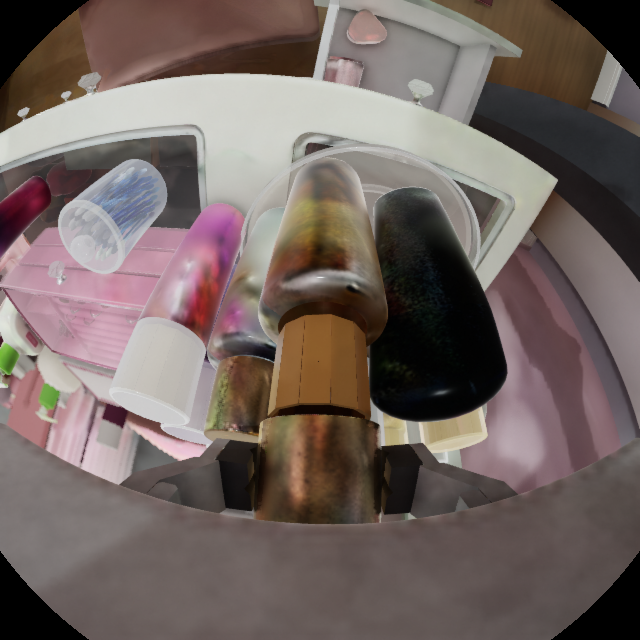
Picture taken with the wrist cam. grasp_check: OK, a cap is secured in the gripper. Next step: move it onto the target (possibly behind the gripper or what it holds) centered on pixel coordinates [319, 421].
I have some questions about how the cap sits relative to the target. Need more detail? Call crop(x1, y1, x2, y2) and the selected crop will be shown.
crop(200, 360, 400, 560)
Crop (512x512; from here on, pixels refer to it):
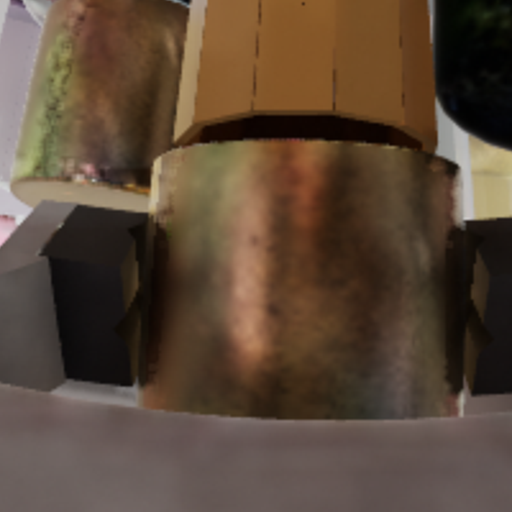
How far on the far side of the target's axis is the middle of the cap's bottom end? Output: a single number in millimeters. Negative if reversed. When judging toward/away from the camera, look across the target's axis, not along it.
1.5
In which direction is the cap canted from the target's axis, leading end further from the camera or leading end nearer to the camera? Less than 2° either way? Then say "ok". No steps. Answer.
nearer
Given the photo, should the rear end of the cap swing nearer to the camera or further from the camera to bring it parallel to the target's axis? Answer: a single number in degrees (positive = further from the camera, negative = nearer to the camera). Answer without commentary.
-5
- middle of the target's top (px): (306, 158)
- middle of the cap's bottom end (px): (308, 176)
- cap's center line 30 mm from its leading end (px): (301, 403)
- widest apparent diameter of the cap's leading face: 309 px
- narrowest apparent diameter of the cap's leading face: 63 px
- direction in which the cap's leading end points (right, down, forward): [0.03, -0.82, 0.57]
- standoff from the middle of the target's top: 2.1 mm
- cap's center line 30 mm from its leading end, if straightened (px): (303, 405)
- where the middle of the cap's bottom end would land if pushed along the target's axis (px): (308, 161)
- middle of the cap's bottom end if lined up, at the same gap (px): (306, 173)
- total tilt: 5°
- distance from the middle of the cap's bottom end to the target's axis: 1.5 mm
